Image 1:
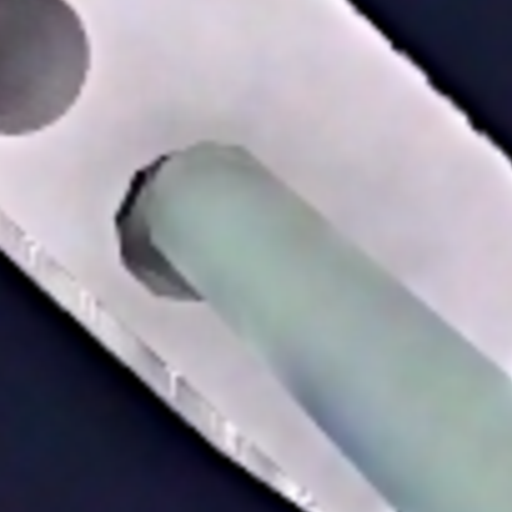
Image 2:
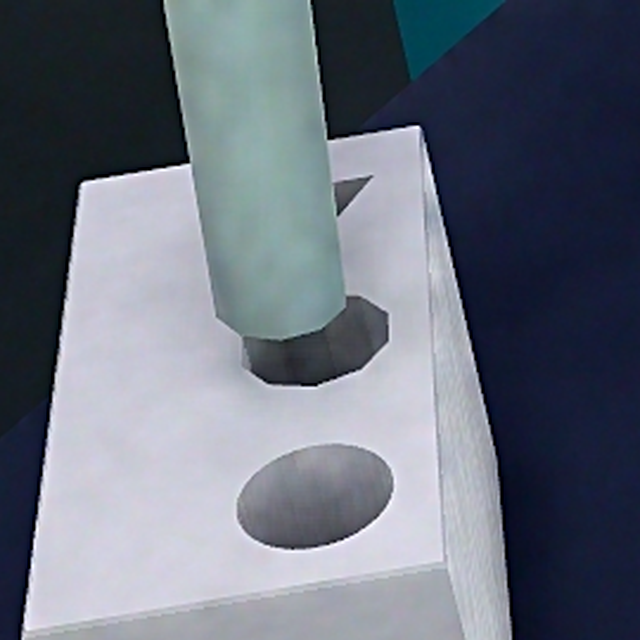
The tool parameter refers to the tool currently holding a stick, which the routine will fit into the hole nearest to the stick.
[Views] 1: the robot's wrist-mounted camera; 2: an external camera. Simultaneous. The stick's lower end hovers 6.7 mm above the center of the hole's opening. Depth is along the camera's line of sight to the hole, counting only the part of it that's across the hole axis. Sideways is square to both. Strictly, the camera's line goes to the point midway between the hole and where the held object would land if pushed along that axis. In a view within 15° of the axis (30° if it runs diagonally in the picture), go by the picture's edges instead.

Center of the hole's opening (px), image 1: (190,224)
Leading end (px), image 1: (210,207)
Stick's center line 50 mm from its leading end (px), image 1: (353,346)
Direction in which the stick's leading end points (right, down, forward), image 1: [-0.13, -0.23, 0.96]
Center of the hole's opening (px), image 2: (315,339)
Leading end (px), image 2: (281,299)
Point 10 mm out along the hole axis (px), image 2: (292,257)
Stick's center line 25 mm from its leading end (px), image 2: (248,75)
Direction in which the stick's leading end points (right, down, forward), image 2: [0.02, 0.76, 0.65]
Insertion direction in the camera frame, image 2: [0.13, 0.75, 0.65]
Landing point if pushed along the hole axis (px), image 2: (296,354)
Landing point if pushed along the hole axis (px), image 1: (189,197)
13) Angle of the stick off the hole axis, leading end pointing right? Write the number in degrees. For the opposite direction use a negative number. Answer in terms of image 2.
-6
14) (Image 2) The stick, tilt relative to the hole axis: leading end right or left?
Left
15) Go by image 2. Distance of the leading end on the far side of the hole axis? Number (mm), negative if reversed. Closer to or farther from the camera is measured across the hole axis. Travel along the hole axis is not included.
-1.7
